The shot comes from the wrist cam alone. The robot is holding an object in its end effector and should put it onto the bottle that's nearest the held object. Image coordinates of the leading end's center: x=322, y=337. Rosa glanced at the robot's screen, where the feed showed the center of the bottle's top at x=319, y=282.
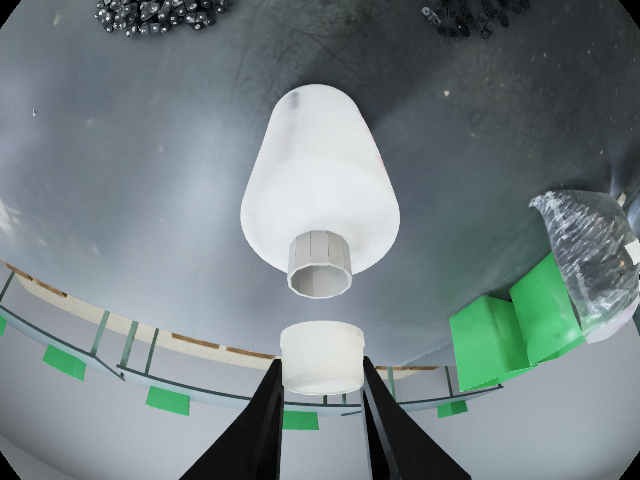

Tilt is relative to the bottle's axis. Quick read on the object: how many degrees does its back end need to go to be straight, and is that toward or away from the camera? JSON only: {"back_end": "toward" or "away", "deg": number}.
{"back_end": "away", "deg": 2}
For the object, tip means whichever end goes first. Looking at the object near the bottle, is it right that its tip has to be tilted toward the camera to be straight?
Yes
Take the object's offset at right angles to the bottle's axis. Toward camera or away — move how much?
12.8 mm toward the camera.
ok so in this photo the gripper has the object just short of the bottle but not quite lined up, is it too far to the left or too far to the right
too far to the right
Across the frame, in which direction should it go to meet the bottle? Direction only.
left
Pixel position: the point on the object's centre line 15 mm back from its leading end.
x=323, y=366
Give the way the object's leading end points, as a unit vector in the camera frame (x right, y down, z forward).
[-0.02, -0.71, 0.71]
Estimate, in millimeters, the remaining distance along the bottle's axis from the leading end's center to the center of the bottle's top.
23.8 mm
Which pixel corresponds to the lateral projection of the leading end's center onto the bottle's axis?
x=320, y=326
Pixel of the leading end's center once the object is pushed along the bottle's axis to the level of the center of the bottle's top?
x=321, y=295
